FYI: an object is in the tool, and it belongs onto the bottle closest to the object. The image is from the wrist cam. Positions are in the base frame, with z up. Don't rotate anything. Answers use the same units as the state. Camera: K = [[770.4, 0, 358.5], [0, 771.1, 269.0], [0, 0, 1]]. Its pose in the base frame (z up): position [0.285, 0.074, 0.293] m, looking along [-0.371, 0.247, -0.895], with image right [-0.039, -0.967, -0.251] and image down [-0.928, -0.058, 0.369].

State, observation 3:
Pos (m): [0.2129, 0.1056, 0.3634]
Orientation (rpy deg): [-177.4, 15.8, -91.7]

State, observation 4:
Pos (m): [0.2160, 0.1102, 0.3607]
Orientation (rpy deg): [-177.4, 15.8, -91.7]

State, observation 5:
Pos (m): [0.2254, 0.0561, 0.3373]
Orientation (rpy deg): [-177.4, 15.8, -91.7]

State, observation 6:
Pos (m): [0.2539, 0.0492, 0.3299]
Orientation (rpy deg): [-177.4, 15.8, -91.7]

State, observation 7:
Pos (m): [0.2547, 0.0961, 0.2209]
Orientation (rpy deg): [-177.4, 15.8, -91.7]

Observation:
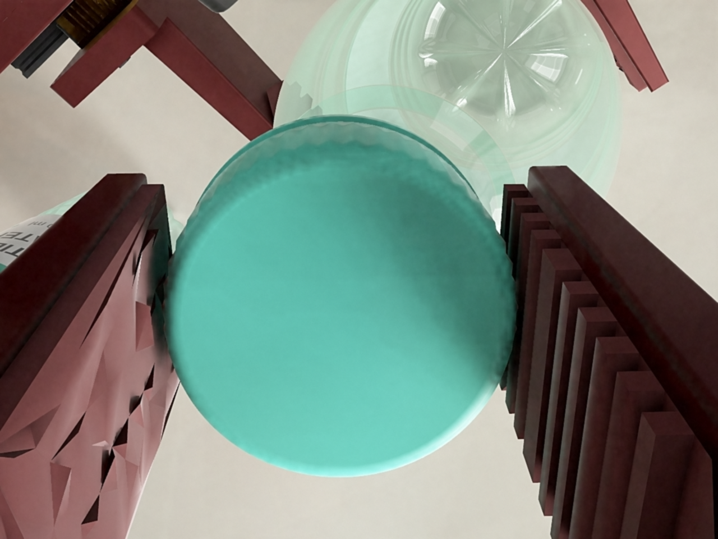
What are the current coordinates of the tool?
[0.2547, 0.0961, 0.2209]
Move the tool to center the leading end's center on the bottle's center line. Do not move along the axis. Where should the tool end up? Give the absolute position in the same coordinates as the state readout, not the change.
[0.2551, 0.0944, 0.2209]
